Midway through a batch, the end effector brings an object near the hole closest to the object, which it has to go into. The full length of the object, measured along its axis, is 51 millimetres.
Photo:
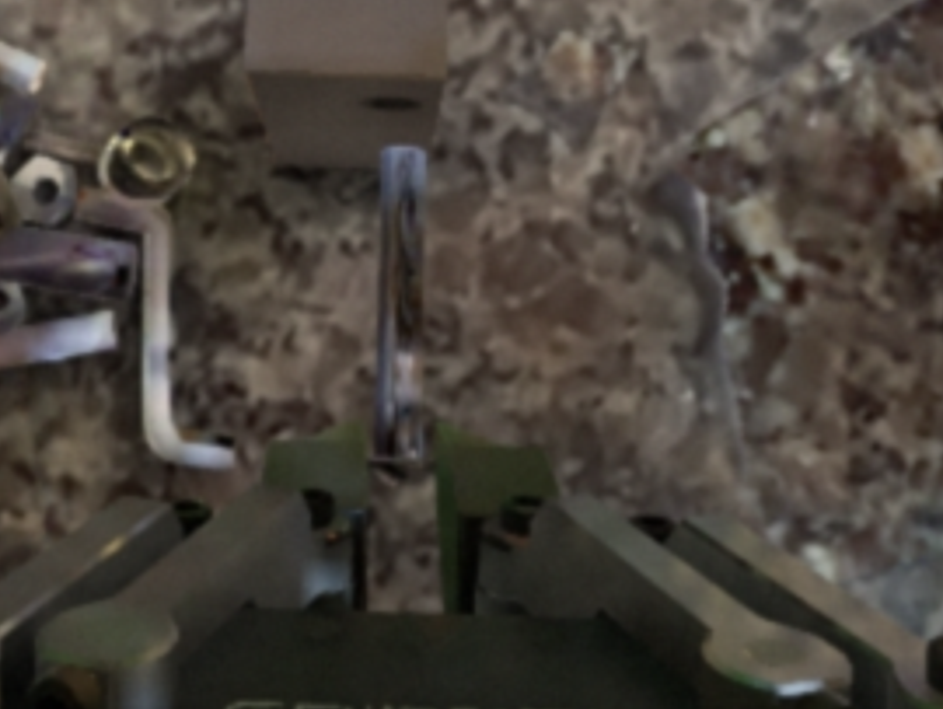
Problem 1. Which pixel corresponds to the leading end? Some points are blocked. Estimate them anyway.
[403, 150]
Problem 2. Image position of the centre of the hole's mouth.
[391, 104]
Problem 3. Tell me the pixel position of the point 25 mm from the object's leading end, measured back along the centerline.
[400, 311]
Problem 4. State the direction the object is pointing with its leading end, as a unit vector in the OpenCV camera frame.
[0.03, -0.97, 0.26]
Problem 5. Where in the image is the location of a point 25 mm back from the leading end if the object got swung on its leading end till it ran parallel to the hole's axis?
[399, 311]
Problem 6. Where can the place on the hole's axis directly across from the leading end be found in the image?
[389, 152]
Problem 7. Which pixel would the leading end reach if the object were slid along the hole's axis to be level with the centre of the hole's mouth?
[405, 101]
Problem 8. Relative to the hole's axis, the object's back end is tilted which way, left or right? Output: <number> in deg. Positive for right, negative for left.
0
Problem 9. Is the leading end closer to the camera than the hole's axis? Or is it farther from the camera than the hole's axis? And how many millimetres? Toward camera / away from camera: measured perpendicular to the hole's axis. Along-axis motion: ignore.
Hard to tell from this view: somewhere between 4.0 mm closer and 7.0 mm farther. I'd look again from closer, or from another side.
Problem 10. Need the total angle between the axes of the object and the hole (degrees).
0
